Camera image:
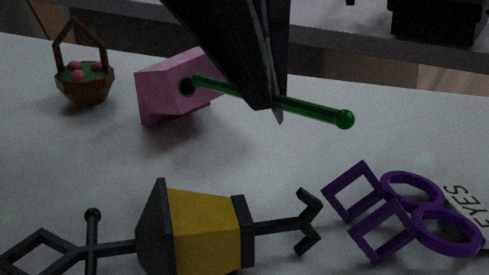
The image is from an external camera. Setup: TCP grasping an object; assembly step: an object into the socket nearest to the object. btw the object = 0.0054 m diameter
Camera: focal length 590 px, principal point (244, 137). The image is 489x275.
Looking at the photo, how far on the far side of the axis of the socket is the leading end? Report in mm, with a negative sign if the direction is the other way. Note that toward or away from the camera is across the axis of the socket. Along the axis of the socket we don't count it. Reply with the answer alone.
-0.5

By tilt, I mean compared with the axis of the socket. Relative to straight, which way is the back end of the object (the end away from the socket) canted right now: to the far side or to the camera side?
Far side

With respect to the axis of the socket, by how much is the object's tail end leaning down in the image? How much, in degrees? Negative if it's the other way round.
+9
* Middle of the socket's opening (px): (187, 86)
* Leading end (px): (194, 79)
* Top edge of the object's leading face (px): (194, 72)
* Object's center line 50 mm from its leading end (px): (282, 102)
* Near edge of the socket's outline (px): (179, 87)
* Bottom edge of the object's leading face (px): (194, 85)
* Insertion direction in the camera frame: [-0.56, -0.06, 0.83]
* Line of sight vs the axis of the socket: 28°
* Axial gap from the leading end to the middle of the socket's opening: 6.7 mm
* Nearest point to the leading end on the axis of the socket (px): (196, 86)
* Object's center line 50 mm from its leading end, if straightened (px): (278, 75)
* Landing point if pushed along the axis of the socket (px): (185, 79)
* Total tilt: 10°
